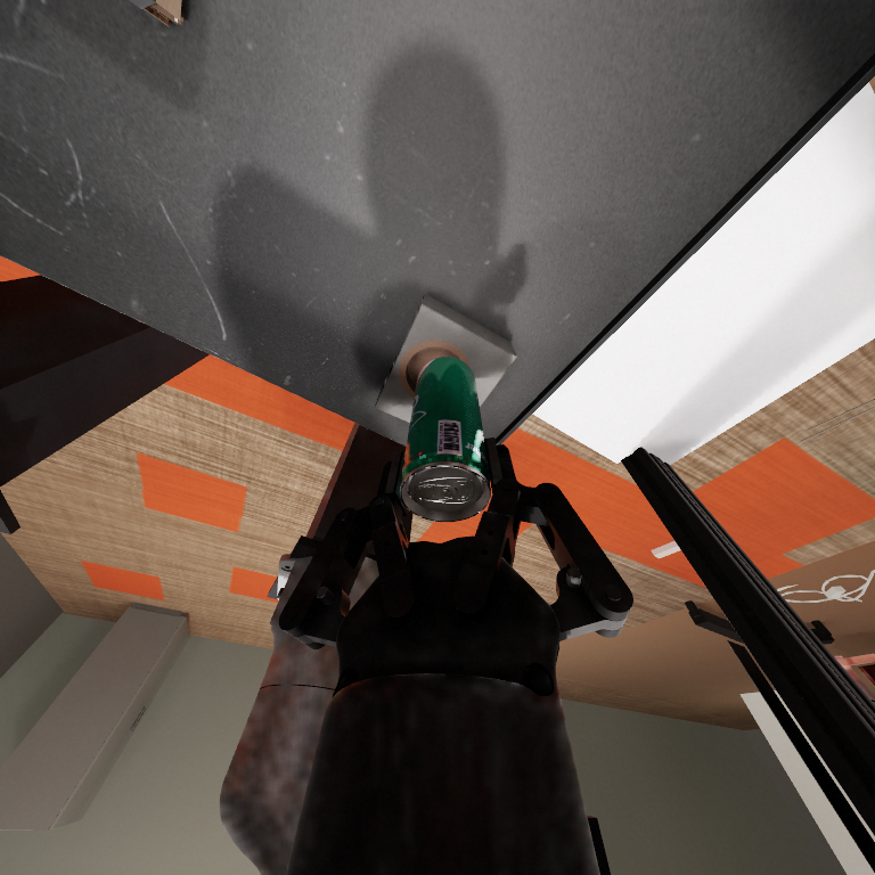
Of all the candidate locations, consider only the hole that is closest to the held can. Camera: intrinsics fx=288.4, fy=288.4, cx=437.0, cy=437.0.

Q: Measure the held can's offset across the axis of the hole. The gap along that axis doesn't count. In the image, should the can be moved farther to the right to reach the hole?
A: No

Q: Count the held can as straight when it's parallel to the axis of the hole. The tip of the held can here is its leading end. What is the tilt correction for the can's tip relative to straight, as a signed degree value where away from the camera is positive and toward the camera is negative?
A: +2°

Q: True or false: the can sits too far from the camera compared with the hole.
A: False
